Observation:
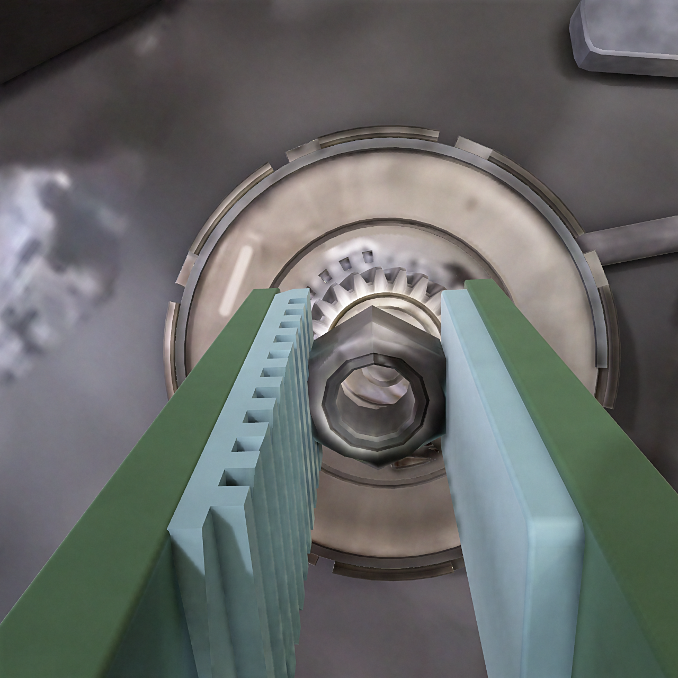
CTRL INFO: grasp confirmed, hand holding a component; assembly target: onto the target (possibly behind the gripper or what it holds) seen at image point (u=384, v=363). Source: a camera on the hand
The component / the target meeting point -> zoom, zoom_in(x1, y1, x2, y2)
zoom_in(210, 260, 460, 510)
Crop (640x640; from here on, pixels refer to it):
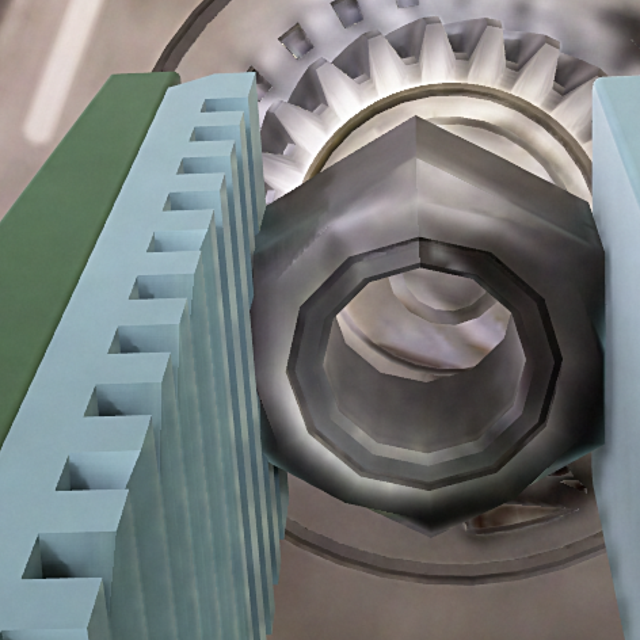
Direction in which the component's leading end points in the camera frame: [0.05, -0.32, 0.95]
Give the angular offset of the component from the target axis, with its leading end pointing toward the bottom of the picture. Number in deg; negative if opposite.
-18
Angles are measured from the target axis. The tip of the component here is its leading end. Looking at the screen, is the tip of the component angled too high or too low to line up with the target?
Too high
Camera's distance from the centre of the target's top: 11.7 cm
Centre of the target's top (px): (447, 264)
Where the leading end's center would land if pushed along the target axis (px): (432, 265)
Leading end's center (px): (422, 298)
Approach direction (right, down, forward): [0.08, -0.01, 1.00]
